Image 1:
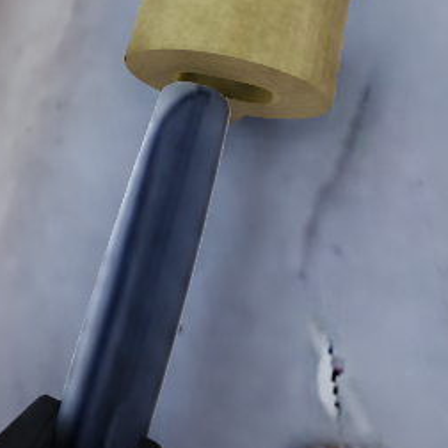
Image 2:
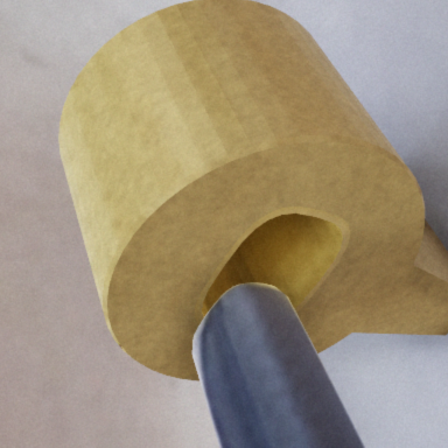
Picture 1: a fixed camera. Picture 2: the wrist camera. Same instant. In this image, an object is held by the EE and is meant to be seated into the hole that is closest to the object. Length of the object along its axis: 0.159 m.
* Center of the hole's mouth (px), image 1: (223, 88)
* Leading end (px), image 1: (200, 85)
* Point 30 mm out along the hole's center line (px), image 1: (184, 261)
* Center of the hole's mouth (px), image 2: (272, 275)
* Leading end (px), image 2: (230, 303)
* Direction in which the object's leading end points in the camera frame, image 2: [-0.31, -0.71, 0.64]
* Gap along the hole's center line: 1 mm
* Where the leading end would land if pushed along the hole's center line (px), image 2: (226, 294)
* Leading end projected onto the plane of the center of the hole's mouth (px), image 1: (202, 78)

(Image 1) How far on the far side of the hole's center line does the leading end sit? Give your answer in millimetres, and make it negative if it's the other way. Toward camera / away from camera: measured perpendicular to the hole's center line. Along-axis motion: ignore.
-4

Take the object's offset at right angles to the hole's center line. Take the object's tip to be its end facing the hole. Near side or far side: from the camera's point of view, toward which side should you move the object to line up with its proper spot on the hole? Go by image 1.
Far side

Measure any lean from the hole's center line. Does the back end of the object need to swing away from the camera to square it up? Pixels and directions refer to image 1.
No

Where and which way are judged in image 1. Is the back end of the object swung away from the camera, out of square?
Yes

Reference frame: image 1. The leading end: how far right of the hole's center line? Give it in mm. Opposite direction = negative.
-4

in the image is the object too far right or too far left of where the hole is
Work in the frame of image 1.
too far left

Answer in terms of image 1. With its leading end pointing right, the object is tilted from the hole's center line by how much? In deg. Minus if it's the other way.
3

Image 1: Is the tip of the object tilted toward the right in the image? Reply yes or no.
yes
